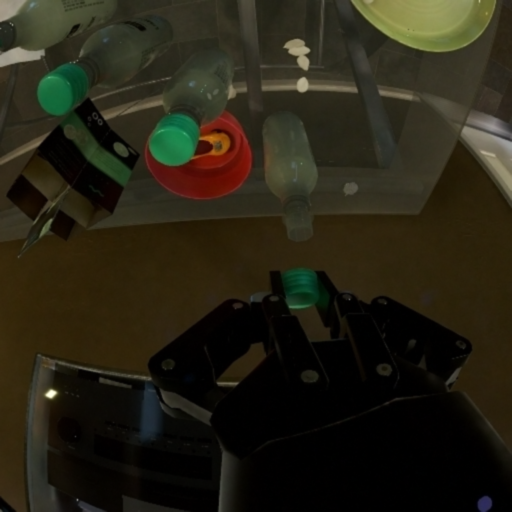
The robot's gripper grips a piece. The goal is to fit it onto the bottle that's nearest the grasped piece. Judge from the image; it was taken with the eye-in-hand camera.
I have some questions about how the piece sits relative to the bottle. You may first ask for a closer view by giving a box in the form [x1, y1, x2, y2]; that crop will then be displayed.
[200, 170, 350, 320]
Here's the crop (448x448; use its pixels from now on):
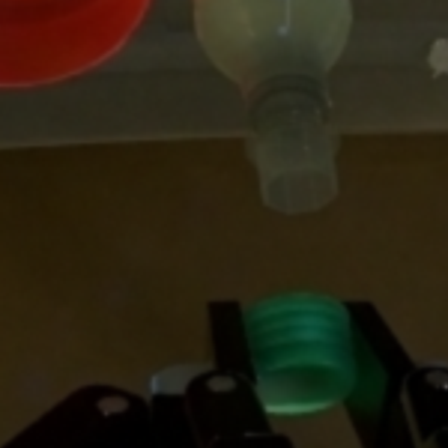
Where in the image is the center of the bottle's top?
(299, 190)
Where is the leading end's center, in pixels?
(291, 322)
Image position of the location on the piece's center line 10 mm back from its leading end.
(296, 362)
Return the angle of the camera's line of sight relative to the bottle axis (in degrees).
53
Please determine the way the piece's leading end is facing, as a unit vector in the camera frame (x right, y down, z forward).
[-0.01, -0.82, 0.57]
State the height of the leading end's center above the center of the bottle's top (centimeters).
3.78
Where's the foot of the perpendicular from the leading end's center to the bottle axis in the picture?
(316, 324)
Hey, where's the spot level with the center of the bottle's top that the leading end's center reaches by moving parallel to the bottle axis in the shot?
(277, 186)
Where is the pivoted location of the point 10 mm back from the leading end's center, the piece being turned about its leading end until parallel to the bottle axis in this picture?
(295, 363)
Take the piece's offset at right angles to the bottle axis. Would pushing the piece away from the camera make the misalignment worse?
No
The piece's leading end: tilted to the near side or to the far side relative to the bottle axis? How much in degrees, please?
2 degrees to the far side
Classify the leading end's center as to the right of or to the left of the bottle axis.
left
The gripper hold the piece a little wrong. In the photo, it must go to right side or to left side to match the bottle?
Right side
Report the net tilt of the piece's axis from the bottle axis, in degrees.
2
